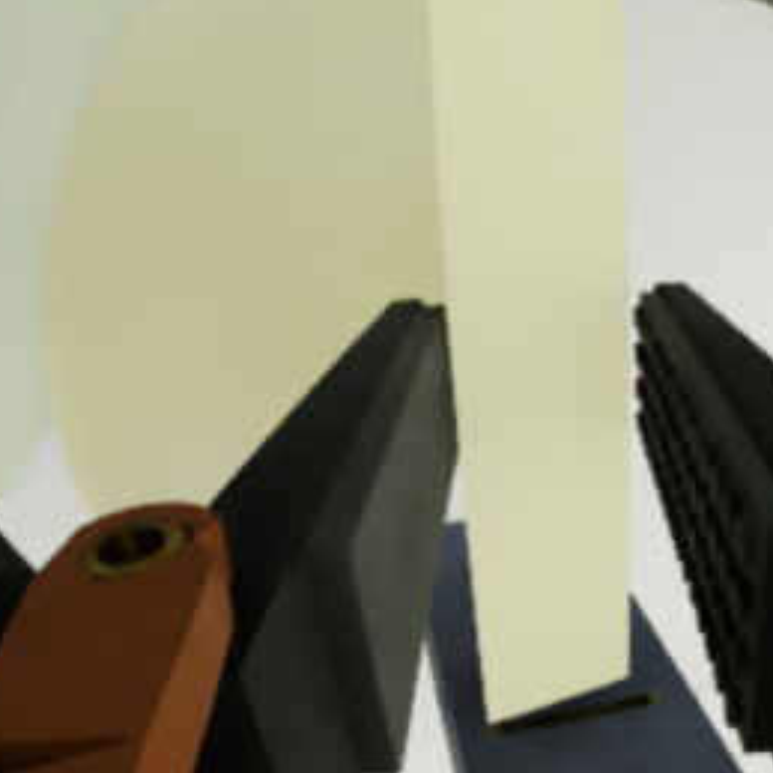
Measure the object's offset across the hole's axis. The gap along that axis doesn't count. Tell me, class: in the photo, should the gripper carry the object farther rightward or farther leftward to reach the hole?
It should carry it farther rightward.
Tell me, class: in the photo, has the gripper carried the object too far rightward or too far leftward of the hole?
It has carried it too far leftward.
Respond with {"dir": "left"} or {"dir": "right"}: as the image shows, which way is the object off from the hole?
{"dir": "left"}
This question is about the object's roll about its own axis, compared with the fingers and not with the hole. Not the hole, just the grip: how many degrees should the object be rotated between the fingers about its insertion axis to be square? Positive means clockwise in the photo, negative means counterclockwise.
24°
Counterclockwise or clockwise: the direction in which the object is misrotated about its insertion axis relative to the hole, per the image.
counterclockwise
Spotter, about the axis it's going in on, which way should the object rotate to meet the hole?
Clockwise
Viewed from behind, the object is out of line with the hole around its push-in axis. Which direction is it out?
Counterclockwise
